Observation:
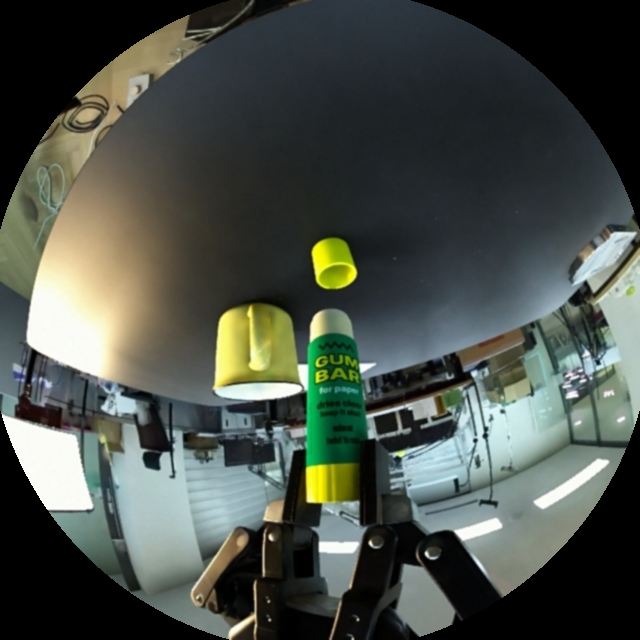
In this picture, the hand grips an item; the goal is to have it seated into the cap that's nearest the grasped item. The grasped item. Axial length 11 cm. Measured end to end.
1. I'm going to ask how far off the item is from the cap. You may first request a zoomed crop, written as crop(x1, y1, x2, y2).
crop(200, 230, 430, 460)
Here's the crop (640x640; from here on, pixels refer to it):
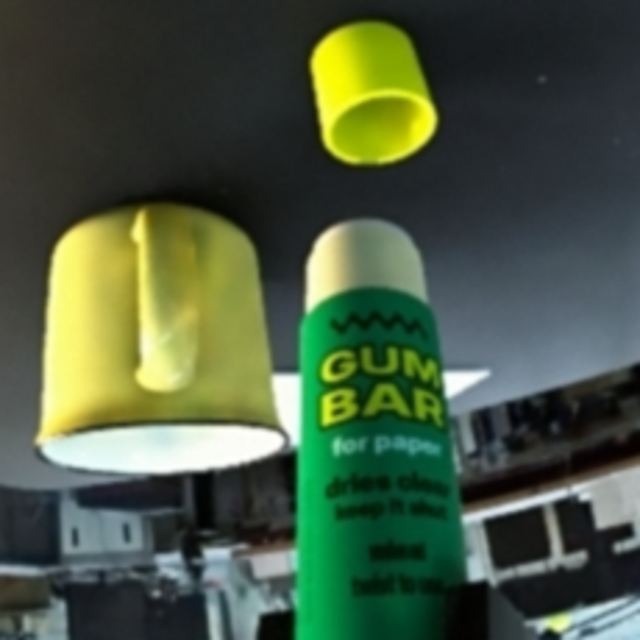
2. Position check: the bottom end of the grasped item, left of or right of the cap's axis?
Left
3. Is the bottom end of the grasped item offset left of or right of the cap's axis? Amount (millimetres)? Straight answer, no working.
Left, 10.9 mm
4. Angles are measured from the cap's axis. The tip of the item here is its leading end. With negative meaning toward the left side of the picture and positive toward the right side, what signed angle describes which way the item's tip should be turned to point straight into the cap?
-4°
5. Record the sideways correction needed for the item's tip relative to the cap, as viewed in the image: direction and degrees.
Left, 4°
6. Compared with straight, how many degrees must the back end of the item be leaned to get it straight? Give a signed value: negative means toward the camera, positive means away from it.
+17°
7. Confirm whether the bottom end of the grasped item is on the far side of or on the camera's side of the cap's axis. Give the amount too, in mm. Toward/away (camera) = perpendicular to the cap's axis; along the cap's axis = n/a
Far side, 1.5 mm
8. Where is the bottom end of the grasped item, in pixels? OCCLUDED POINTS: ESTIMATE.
(363, 254)
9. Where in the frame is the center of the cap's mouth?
(380, 129)
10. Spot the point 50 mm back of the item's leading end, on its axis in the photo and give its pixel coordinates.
(375, 438)
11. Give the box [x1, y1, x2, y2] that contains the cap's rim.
[329, 95, 429, 160]
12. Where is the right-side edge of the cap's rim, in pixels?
(430, 119)
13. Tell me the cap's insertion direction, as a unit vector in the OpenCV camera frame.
[-0.14, -0.87, 0.47]
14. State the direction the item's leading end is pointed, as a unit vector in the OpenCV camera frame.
[-0.01, -0.71, 0.70]
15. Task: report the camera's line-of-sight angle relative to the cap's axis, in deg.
52°
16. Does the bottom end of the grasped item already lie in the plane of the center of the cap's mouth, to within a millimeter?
No
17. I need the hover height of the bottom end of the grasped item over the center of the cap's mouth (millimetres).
35.2 mm
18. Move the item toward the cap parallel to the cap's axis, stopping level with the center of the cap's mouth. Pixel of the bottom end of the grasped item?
(342, 141)
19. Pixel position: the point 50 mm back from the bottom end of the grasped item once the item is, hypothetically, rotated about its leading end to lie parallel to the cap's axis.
(401, 457)
